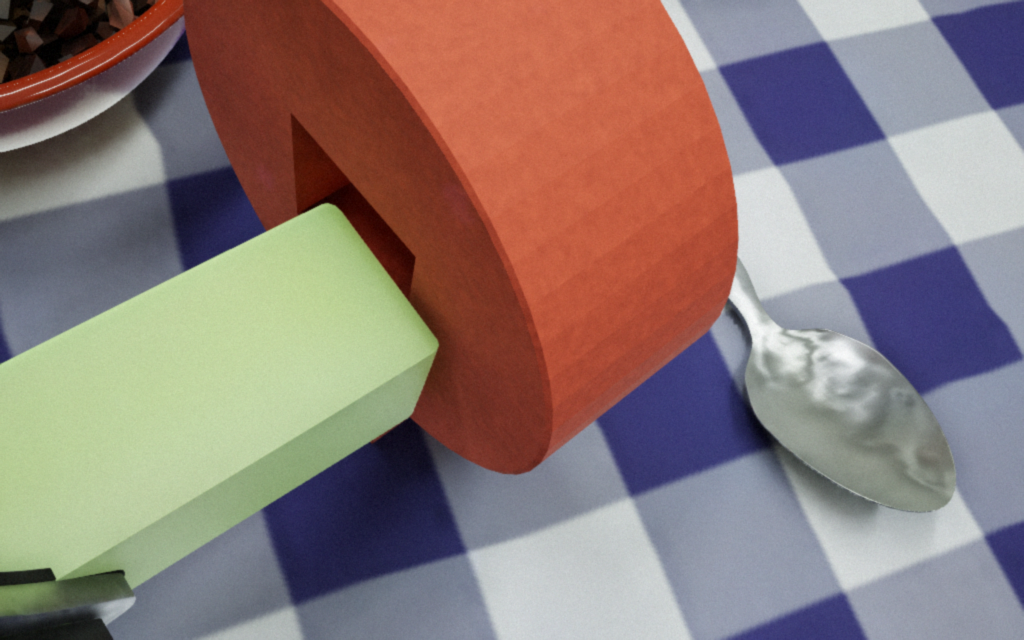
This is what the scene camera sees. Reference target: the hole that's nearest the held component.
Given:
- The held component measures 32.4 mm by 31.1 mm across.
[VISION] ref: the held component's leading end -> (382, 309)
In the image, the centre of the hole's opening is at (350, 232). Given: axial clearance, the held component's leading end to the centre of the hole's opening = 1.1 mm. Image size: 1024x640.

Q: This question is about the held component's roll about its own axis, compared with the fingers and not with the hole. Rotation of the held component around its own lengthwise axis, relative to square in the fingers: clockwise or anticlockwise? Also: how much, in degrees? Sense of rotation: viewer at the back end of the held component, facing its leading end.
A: 0°
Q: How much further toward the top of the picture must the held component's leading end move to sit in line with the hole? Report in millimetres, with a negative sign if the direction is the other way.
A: 14
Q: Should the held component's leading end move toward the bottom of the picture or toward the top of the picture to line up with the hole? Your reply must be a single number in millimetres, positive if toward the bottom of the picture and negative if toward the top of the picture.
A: -14
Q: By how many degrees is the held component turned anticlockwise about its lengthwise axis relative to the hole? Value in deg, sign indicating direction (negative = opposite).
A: -3
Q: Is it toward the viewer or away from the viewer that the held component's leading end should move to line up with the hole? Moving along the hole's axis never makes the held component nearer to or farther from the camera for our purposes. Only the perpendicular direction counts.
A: toward
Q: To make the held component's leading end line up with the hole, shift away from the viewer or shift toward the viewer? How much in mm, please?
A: toward, 5 mm
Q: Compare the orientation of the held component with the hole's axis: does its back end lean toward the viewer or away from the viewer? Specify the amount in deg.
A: toward, 1°
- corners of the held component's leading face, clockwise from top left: (339, 199), (445, 343), (420, 407), (330, 280)
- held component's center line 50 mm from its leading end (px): (117, 459)
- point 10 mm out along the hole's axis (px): (301, 262)
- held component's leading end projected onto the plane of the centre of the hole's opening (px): (387, 306)
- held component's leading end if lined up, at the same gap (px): (344, 236)
